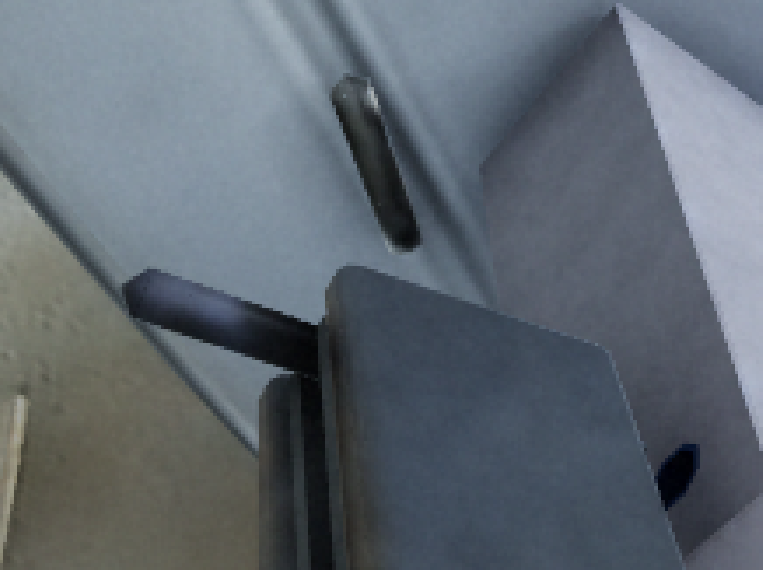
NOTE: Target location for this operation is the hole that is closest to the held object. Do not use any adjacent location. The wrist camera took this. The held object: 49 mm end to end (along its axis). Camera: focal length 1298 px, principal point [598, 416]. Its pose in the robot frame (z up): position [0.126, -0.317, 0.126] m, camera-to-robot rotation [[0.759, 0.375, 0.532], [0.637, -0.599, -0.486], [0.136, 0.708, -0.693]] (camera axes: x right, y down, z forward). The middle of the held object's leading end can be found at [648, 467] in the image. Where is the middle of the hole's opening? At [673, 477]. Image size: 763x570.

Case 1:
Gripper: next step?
Swing the held object's tail end 6° toward the top of the picture and 4° toward the viewer, pivoting on its leading end. Shift the held object 3 mm toward the viewer. Then push it straight in.

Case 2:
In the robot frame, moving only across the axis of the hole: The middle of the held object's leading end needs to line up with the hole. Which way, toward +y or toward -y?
+y

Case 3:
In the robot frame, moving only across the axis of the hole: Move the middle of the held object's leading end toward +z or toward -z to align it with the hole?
+z

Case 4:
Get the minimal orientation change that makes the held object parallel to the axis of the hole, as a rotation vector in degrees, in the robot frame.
[0, 0, -7]

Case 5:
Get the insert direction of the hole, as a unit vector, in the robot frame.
[1.00, 0.00, 0.00]
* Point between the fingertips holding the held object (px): [439, 378]
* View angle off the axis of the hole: 54°
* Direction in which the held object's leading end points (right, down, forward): [0.83, 0.30, 0.47]
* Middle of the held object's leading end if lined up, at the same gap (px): [663, 473]
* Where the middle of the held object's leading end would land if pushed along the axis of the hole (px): [658, 472]
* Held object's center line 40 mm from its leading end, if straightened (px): [260, 281]
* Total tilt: 7°
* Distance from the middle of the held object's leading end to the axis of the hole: 3 mm
